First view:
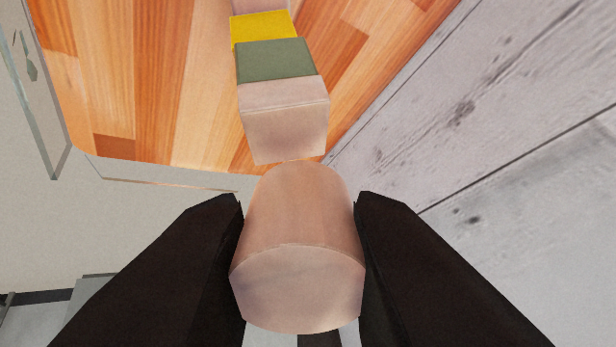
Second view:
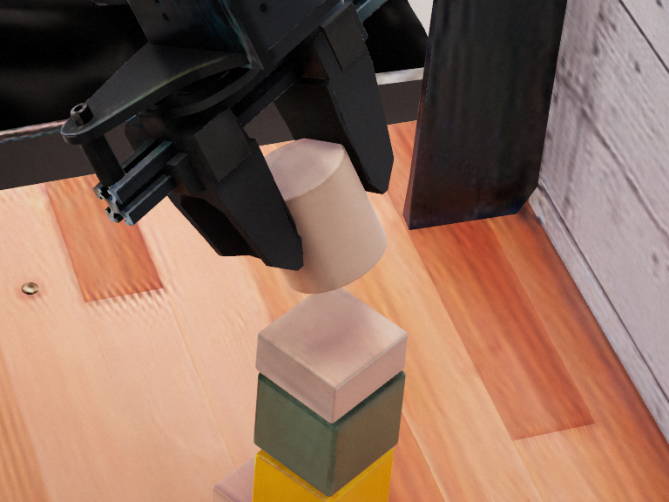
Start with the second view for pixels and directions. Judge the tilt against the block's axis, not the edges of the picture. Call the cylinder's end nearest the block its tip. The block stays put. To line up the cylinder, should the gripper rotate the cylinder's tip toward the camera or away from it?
Rotate the tip 9° away from the camera.
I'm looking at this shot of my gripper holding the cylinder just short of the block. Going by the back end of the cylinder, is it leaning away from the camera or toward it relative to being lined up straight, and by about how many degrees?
Away from the camera, 9°
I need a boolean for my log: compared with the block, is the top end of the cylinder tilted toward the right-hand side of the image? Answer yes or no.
no
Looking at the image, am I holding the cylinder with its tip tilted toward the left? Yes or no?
No
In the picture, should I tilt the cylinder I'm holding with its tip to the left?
Yes
